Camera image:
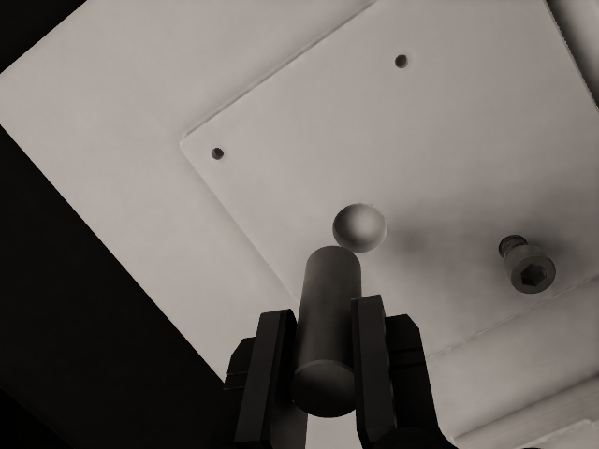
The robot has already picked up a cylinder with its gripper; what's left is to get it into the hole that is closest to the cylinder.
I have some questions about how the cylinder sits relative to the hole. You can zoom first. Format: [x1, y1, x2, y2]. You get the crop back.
[190, 160, 440, 410]
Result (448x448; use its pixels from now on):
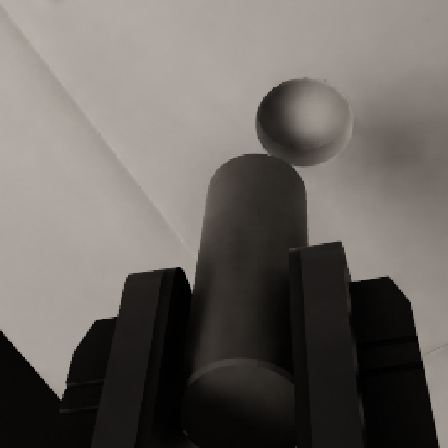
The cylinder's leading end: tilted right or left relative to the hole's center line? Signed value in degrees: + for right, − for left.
+1.5
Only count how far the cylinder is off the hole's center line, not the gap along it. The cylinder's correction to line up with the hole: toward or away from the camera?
Toward
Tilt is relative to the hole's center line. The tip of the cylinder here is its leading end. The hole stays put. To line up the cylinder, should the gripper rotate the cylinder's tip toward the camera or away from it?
Rotate the tip 3.9° away from the camera.
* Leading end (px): (256, 195)
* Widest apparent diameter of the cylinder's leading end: 99 px
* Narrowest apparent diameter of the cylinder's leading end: 84 px
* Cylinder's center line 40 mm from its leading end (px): (246, 361)
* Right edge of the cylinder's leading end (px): (306, 194)
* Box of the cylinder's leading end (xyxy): [207, 152, 306, 237]
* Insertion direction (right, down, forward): [0.07, -0.38, 0.92]
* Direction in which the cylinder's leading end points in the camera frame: [0.09, -0.44, 0.89]
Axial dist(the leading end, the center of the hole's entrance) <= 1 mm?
No
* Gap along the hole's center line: 22 mm
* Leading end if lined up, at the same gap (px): (309, 176)
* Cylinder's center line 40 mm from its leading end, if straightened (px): (254, 343)
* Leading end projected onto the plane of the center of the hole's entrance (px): (257, 141)
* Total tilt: 4.2°
